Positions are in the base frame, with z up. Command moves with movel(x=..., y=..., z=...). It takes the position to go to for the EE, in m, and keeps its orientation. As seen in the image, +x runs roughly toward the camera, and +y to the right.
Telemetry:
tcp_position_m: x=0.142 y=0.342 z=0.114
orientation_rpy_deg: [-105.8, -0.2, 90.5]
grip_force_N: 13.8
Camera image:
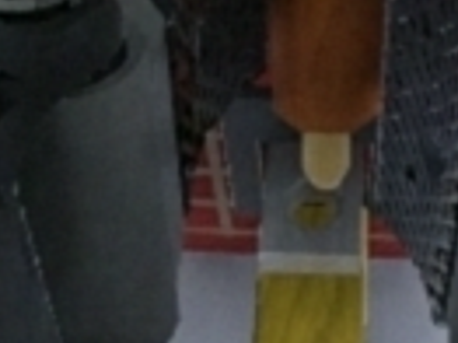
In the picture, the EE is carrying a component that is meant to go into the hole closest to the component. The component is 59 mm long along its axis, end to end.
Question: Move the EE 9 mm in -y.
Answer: movel(x=0.142, y=0.333, z=0.114)
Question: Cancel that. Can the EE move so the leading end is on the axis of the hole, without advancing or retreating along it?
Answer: movel(x=0.136, y=0.340, z=0.114)
